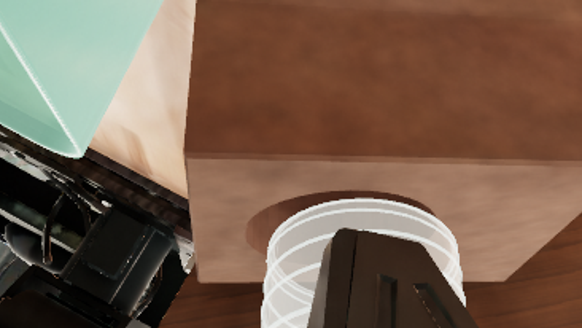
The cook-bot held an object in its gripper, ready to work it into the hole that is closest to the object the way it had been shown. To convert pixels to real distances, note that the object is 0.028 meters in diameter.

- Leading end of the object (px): x=362, y=255
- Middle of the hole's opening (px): x=340, y=232
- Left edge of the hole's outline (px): x=245, y=239
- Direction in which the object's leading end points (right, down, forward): [0.03, -0.70, 0.71]
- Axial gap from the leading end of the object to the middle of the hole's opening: 4 mm
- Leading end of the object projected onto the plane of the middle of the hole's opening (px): x=360, y=230
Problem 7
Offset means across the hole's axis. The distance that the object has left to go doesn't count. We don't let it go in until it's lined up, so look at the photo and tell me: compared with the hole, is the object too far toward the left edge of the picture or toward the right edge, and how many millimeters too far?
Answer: Toward the right edge, 3 mm
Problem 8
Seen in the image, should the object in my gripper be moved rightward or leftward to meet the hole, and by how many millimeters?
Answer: Leftward, 3 mm
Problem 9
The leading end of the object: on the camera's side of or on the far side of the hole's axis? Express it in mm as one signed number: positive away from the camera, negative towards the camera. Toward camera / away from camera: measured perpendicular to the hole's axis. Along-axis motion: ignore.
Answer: 0
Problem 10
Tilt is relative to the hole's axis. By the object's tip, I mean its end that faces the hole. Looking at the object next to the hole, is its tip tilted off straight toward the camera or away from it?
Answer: Its tip is tilted off away from the camera.
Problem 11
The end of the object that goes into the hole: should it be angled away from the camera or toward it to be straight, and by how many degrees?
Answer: Toward the camera, 13°
